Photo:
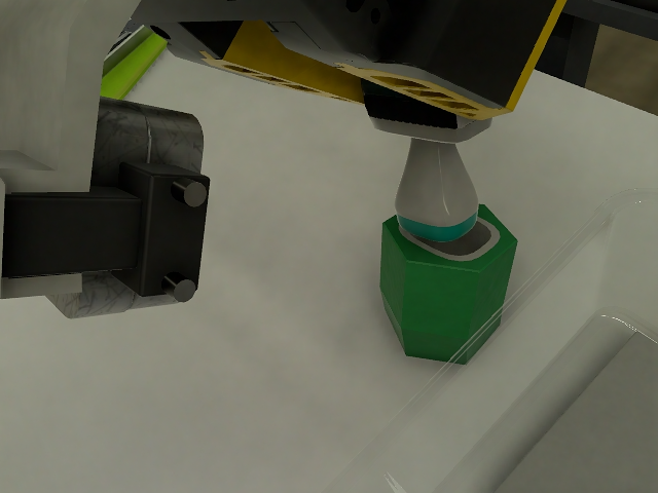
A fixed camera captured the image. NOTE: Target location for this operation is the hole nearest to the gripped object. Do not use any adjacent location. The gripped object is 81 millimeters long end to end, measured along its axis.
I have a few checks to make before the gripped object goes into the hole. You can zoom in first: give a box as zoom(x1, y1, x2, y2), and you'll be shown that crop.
zoom(310, 30, 580, 300)
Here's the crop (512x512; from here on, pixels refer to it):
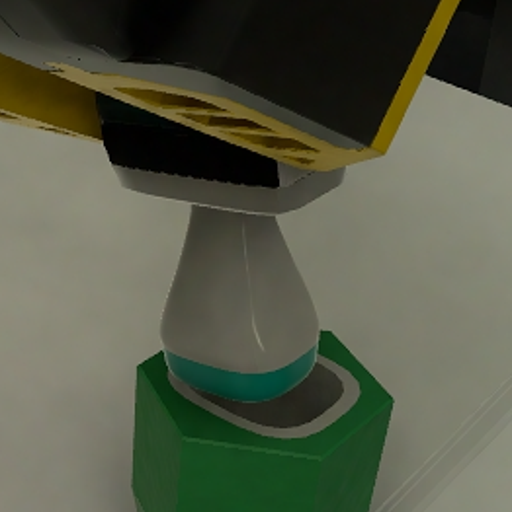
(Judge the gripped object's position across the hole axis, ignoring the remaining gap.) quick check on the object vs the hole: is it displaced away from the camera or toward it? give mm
toward the camera, 4 mm
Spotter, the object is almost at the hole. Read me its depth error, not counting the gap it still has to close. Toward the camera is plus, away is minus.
+4 mm
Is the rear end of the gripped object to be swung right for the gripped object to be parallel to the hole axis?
Yes
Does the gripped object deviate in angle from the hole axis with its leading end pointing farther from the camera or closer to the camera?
Closer
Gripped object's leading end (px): [240, 378]
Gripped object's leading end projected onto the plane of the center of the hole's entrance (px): [239, 388]
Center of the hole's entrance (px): [262, 380]
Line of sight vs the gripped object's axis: 60.6 degrees
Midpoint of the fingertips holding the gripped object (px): [229, 123]
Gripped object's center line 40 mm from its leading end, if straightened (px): [263, 183]
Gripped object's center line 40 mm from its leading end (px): [228, 175]
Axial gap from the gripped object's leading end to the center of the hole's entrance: 2 mm
